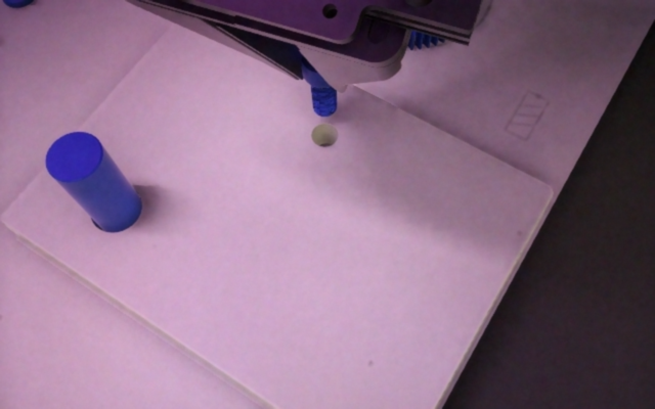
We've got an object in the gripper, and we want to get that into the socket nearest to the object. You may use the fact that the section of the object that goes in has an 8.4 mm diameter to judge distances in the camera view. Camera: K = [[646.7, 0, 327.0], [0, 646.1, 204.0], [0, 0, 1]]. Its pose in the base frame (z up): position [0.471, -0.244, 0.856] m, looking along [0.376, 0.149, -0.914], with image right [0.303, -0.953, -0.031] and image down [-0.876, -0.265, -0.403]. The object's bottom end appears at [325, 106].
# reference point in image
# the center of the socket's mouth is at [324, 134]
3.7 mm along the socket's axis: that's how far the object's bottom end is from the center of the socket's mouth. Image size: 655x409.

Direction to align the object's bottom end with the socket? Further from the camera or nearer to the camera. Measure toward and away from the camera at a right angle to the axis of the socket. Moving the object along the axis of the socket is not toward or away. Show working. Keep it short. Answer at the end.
Bottom at [325, 106], socket at [324, 134]
Gap along the axis ≈ 3.7 mm
Pushed straight in, it lands at [325, 112]
Its miss has a component of 22.6 px further from the camera
Scale that way ≈ 2.51 px/mm
Offset = 22.6 / 2.51 = 9.0 mm
Answer: Nearer
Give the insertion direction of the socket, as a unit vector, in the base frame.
[0.00, 0.00, -1.00]
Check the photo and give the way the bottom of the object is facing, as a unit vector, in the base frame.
[0.00, 0.00, -1.00]
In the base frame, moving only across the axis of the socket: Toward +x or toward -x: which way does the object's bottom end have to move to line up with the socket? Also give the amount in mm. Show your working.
Move to the right ≈ -0.7 mm, along [0.36, -0.93, 0.00]
Move further from the camera ≈ -9.0 mm, along [0.93, 0.36, 0.00]
x: -0.7 × 0.36 + -9.0 × 0.93 = -8.6 mm
Answer: 8.6 mm -x
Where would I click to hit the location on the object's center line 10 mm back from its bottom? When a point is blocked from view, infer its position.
[323, 89]
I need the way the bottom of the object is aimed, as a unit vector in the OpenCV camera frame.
[0.03, 0.40, 0.91]
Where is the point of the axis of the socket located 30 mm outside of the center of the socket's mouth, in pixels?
[321, 84]
